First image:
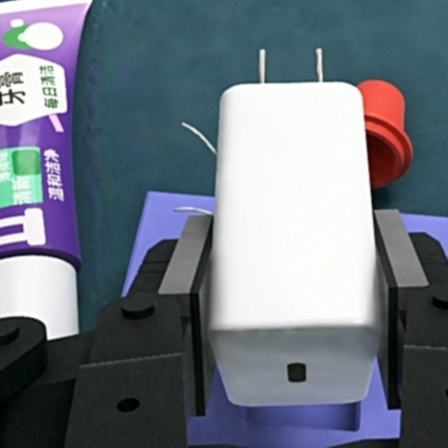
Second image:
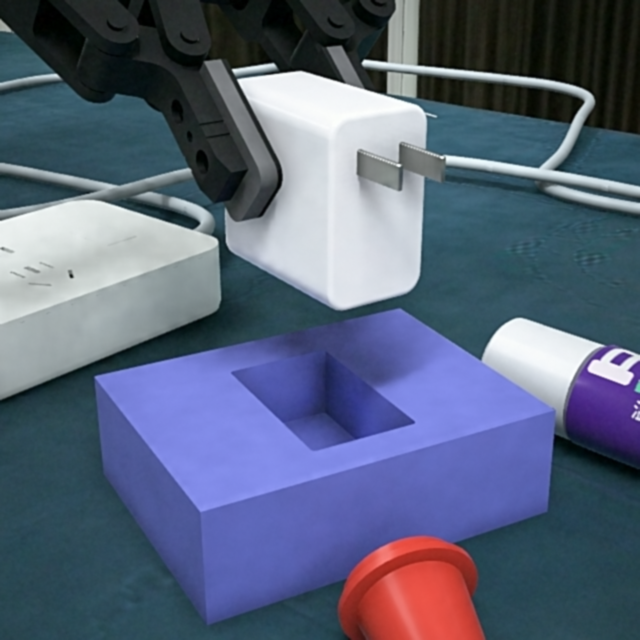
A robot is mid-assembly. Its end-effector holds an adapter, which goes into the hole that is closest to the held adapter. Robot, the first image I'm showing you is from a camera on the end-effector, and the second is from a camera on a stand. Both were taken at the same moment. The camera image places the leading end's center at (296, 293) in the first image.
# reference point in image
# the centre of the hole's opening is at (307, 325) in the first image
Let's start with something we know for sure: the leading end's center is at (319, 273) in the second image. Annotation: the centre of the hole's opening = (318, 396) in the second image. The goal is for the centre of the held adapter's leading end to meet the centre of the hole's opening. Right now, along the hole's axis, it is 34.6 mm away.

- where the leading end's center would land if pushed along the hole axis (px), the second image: (320, 387)
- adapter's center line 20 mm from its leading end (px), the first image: (295, 258)
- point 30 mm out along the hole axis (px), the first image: (309, 283)
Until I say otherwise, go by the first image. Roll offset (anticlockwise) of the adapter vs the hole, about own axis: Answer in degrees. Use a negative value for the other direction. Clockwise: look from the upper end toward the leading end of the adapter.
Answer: +7
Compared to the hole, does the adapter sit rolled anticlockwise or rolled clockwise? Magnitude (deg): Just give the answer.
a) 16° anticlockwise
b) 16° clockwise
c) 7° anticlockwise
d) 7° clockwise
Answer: c
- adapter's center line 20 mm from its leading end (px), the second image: (320, 202)
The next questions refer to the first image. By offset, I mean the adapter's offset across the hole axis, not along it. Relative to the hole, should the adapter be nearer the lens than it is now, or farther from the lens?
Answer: Farther
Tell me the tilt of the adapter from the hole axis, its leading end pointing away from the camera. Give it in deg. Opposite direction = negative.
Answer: 0
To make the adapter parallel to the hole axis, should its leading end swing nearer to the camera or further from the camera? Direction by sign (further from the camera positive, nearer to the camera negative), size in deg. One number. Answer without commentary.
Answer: 0
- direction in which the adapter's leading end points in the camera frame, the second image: [-0.01, 0.92, 0.40]
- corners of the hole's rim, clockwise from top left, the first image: (263, 233), (368, 243), (359, 432), (237, 420)
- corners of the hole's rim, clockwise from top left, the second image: (229, 371), (324, 349), (417, 423), (312, 451)
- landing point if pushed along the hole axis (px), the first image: (296, 340)
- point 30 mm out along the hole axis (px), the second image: (318, 296)
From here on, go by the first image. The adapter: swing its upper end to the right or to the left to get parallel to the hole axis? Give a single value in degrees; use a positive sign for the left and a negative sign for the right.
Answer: -1
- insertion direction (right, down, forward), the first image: [-0.02, 0.60, 0.80]
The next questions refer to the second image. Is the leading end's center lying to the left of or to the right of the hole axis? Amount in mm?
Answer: 0 mm
